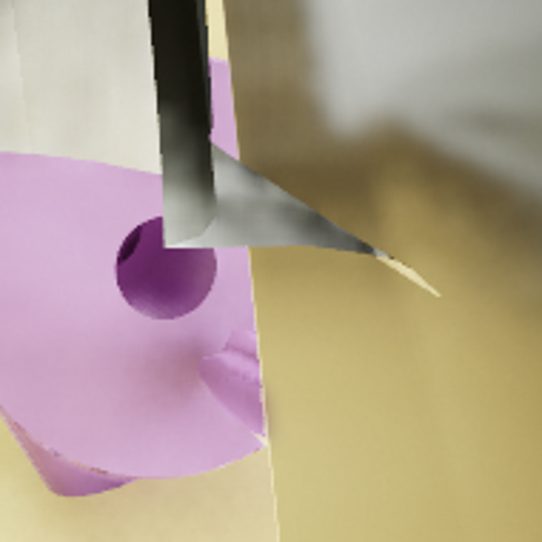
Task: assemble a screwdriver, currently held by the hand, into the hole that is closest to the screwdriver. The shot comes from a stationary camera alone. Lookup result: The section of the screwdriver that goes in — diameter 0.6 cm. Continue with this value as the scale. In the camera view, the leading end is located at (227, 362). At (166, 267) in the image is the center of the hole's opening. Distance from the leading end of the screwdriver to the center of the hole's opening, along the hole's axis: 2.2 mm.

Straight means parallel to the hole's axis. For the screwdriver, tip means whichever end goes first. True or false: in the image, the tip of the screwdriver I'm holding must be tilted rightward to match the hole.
False
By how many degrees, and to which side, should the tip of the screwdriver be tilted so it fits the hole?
6° to the left
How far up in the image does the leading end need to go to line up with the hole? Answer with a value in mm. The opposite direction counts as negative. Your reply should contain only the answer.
7
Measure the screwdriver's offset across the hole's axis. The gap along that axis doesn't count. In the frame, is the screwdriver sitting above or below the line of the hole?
Below
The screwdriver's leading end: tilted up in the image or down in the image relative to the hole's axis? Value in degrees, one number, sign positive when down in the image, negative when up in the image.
5
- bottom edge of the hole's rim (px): (166, 319)
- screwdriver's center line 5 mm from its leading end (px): (238, 369)
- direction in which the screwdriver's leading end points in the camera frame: [-0.12, 0.02, 0.99]
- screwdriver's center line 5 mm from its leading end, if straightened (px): (245, 375)
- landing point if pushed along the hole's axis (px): (220, 357)
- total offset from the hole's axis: 9 mm
